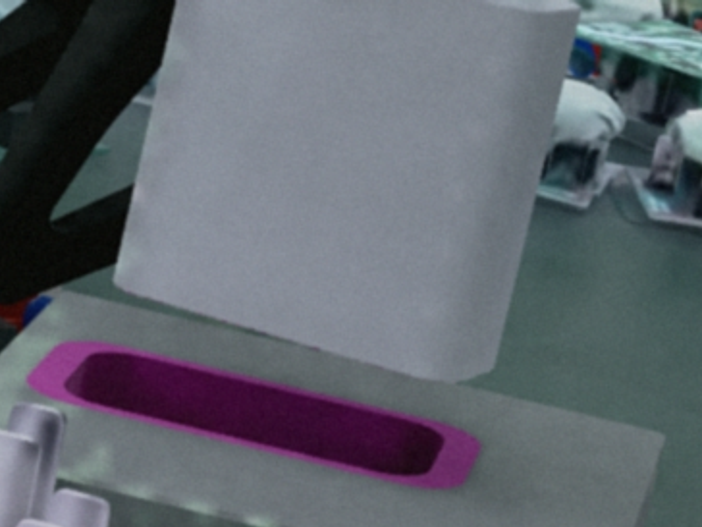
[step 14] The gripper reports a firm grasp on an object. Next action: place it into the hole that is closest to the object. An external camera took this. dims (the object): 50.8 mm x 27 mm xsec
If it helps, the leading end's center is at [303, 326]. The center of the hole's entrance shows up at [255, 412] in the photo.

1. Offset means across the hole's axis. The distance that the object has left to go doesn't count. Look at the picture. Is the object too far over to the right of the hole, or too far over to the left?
right
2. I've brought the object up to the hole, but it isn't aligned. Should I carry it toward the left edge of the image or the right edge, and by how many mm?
The left edge, 4 mm
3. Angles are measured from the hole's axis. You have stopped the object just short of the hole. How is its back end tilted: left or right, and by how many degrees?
Right, 1.6°
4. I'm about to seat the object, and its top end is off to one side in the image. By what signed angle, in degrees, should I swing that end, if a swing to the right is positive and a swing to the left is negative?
-1.6°
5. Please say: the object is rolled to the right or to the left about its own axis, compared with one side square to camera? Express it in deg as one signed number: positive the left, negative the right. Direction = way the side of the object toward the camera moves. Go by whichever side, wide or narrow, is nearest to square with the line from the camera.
17.4
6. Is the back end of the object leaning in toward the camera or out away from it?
away
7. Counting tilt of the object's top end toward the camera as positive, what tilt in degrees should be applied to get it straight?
5.0°
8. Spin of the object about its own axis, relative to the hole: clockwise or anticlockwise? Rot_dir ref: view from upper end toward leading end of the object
Clockwise
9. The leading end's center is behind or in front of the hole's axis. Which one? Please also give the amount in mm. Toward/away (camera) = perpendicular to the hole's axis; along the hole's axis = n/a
1 mm in front
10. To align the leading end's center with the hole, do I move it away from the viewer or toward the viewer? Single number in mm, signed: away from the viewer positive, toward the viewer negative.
1
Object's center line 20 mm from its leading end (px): [336, 184]
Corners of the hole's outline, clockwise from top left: [96, 345], [451, 430], [423, 483], [53, 393]
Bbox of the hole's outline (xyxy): [53, 345, 451, 483]
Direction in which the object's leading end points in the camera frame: [-0.22, 0.95, 0.21]
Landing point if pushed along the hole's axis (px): [283, 420]
